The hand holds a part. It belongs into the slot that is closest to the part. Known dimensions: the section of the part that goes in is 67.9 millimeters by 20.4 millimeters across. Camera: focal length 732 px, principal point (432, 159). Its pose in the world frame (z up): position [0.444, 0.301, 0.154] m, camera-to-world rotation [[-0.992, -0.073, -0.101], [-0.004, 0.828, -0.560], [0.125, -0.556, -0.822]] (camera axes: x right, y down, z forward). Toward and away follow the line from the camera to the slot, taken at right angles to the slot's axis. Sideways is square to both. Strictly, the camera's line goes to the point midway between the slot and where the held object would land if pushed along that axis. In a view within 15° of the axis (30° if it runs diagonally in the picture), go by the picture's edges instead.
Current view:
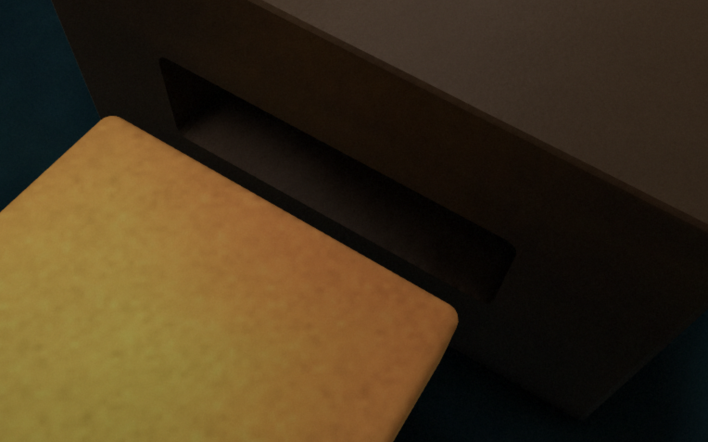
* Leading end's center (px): (281, 232)
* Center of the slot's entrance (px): (328, 183)
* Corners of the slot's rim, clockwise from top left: (156, 52), (519, 247), (490, 307), (178, 134)
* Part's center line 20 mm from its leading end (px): (206, 329)
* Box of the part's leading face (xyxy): [109, 106, 465, 351]
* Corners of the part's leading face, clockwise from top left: (109, 106), (465, 308), (444, 351), (133, 170)
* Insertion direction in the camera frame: [0.47, -0.69, 0.54]
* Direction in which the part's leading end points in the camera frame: [0.47, -0.70, 0.54]
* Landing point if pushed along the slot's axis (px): (325, 175)
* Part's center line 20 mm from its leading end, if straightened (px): (205, 328)
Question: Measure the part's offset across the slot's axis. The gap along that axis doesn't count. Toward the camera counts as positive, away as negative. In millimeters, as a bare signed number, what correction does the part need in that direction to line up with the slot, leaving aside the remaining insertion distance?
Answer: -2
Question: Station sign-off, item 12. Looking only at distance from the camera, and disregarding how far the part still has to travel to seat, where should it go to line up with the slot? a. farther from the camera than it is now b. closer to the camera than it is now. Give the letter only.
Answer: a
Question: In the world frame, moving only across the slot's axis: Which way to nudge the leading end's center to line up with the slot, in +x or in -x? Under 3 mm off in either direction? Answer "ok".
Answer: ok
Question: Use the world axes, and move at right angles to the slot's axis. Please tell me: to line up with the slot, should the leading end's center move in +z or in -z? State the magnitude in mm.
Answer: -z, 2 mm
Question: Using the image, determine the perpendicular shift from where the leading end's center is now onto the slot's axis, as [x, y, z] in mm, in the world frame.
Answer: [-0.5, 0.3, -2.4]
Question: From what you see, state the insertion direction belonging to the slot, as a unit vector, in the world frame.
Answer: [-0.47, -0.88, 0.00]
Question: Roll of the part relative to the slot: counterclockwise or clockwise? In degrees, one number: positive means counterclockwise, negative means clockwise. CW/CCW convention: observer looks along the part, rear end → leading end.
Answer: -1
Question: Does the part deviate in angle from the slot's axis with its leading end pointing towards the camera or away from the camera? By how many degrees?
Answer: 0°
